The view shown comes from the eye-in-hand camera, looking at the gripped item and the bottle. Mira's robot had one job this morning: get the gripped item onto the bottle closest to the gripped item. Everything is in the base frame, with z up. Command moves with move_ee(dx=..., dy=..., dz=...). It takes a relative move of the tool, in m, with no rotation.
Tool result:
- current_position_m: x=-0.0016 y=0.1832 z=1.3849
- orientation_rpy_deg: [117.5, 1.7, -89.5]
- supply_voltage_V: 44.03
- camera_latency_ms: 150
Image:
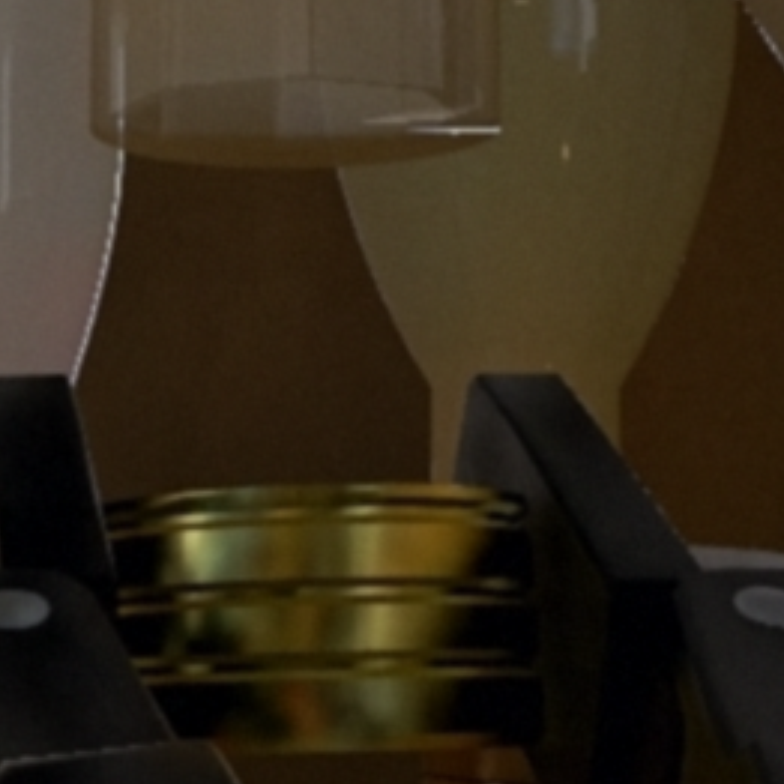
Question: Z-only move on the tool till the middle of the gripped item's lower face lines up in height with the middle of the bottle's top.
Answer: move_ee(dx=0.0000, dy=0.0000, dz=-0.0301)
